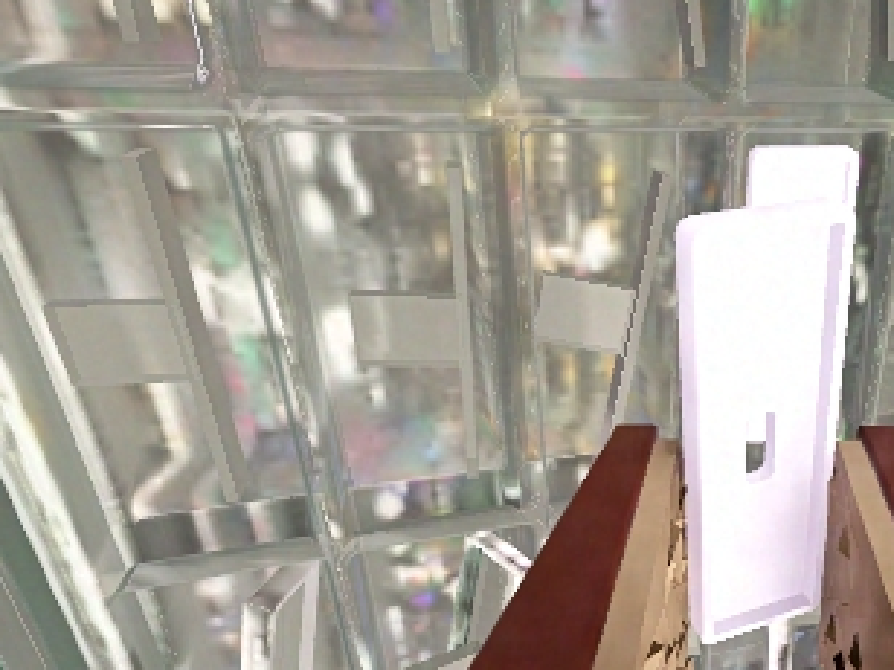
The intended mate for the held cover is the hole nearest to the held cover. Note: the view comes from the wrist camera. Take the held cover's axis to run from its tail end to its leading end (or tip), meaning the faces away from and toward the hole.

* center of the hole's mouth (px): (631, 330)
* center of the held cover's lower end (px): (751, 438)
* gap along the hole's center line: 32.5 mm
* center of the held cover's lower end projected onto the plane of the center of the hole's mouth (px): (624, 317)

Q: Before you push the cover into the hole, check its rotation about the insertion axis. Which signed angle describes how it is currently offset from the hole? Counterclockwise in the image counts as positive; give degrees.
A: +5.2°

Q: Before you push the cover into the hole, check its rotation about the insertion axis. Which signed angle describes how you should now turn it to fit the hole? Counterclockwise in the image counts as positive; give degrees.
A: -5.2°

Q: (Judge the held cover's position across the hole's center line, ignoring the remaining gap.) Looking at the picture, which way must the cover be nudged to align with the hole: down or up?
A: Down

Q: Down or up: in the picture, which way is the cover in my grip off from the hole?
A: up

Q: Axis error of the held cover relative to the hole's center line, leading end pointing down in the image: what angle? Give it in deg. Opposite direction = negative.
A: -3.7

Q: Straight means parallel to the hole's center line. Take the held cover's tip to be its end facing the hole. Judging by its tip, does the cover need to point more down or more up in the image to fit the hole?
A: down

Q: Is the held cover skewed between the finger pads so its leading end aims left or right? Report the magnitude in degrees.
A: left, 26.2°

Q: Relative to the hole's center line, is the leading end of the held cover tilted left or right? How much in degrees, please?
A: left, 1.5°
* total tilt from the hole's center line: 3.9°
